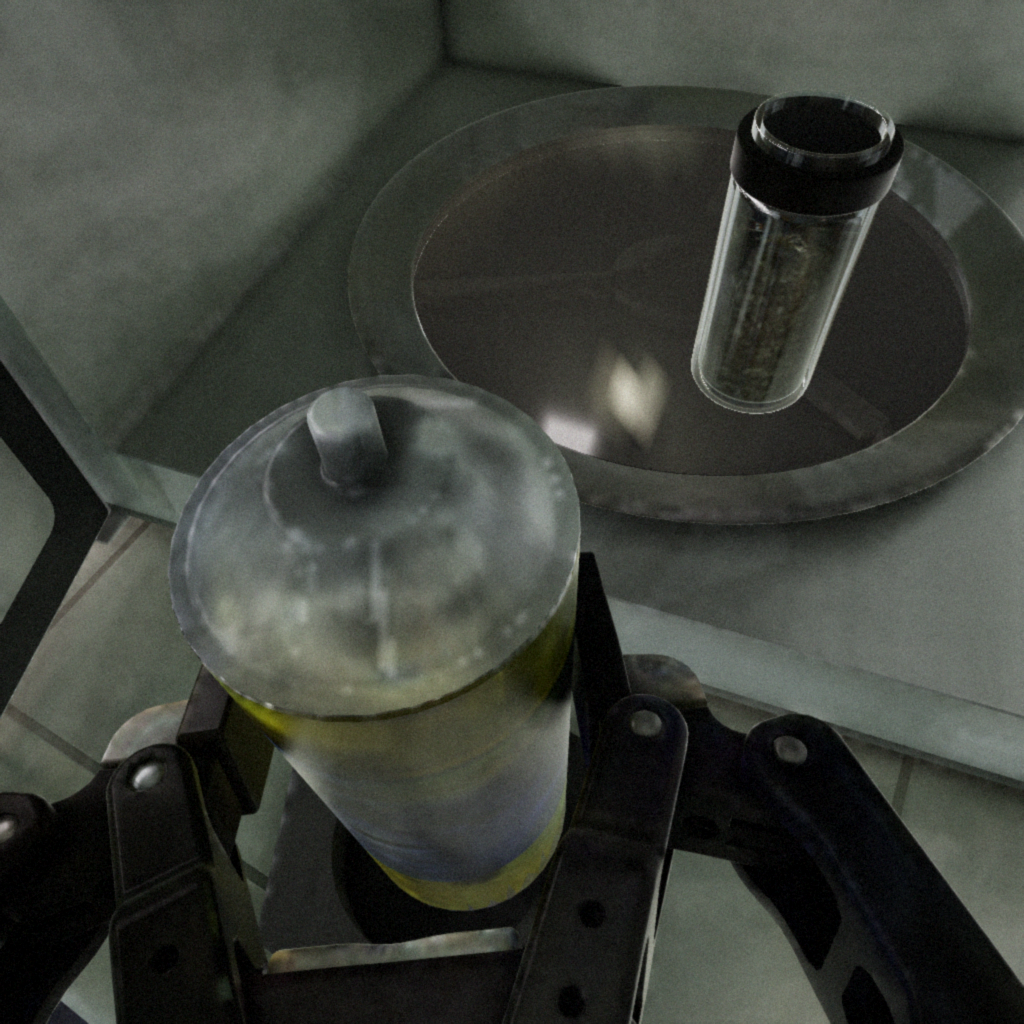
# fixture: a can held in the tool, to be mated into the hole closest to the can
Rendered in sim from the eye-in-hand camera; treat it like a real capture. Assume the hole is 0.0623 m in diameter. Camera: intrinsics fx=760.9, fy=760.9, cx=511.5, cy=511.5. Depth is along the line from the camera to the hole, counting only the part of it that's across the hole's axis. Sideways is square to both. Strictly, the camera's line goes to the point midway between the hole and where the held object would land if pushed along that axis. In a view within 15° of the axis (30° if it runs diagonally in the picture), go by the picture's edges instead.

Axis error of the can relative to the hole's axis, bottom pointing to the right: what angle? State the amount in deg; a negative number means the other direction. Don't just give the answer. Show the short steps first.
Bottom at [466, 801]
50 mm back along its center line: [447, 743]
If it were straight, that would be at [451, 741]
The difference has a component of 4.2 px to the left
At about 4.27 px/mm, that's 4.2 / 4.27 = 1.0 mm
Its top leans asin(1.0 / 50) = 1° that way, so its bottom points to the right
So: 1

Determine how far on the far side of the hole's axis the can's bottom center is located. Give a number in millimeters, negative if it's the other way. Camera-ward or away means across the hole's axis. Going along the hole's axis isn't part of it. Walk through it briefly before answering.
Bottom at [466, 801], hole at [440, 839]
Gap along the axis ≈ 3.3 mm
Pushed straight in, it lands at [467, 804]
Its miss has a component of 22.1 px further from the camera
Scale that way ≈ 3.53 px/mm
Offset = 22.1 / 3.53 = 6.3 mm
So: 6.3

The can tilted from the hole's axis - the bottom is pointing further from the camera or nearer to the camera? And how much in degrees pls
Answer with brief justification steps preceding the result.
If it were straight, the can would be seen about 16° from end-on
It's seen about 16° from end-on
Its top leans 16 - 16 = 0°
So: 0°

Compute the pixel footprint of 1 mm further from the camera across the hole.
3.6
